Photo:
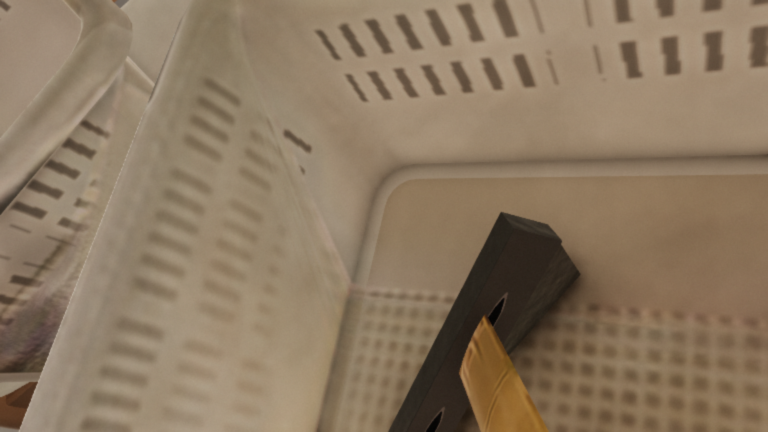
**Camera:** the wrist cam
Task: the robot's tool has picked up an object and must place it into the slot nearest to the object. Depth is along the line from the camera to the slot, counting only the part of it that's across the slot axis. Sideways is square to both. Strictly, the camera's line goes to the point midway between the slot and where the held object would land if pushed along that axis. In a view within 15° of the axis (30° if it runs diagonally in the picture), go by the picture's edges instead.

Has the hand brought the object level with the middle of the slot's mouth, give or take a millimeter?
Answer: No
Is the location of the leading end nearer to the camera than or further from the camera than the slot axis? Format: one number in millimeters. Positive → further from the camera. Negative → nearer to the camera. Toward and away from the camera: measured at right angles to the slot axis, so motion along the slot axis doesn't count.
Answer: -15.3
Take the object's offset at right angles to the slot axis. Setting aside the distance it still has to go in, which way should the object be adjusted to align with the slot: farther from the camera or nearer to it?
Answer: Farther
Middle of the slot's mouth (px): [489, 324]
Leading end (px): [472, 344]
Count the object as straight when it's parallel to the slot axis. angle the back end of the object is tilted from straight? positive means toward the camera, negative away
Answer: +13°
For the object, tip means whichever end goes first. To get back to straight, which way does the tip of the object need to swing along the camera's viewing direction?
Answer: Toward the camera
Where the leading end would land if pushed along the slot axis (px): [457, 315]
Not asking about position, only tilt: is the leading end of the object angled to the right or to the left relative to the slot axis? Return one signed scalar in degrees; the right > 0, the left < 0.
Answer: 1
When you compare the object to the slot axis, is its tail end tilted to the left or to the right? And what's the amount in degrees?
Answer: 1° left
